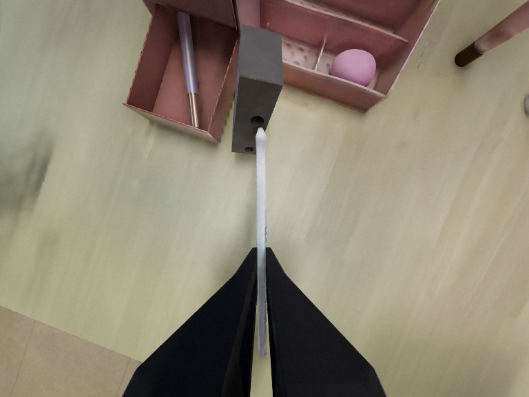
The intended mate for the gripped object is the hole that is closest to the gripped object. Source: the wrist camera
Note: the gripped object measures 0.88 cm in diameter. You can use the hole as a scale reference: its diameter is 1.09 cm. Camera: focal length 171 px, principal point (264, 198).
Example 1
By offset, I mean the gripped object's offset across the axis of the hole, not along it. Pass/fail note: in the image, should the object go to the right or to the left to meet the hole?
To the left
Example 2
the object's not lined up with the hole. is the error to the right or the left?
to the right
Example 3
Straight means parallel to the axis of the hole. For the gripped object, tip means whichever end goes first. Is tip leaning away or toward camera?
away
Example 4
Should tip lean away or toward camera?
toward
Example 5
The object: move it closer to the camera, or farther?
Closer
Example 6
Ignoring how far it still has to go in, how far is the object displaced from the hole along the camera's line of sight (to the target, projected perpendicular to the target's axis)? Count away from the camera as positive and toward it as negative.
+6.8 mm
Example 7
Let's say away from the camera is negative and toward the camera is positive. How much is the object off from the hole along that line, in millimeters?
-6.8 mm
